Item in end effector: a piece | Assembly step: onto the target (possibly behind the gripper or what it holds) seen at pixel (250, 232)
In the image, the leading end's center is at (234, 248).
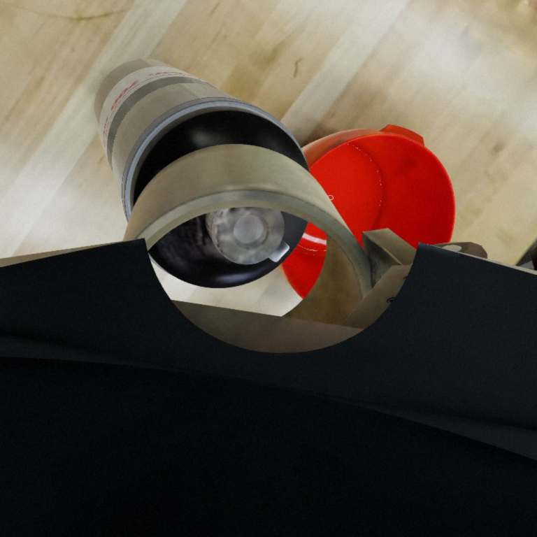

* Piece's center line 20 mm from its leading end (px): (239, 275)
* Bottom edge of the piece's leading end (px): (236, 340)
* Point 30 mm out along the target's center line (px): (280, 266)
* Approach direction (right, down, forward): [-0.30, -0.37, 0.88]
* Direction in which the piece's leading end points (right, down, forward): [-0.11, -0.40, 0.91]
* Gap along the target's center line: 0.0109 m
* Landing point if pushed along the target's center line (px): (225, 236)
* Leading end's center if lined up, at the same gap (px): (260, 243)
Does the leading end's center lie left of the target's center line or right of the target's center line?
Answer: Left
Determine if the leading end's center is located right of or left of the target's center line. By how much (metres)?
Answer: 0.0083 m left
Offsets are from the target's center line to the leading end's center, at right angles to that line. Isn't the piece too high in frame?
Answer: No
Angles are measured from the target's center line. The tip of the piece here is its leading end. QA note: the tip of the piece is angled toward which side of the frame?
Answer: Right
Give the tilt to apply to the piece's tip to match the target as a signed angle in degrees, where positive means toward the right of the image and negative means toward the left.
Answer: -11°
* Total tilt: 11°
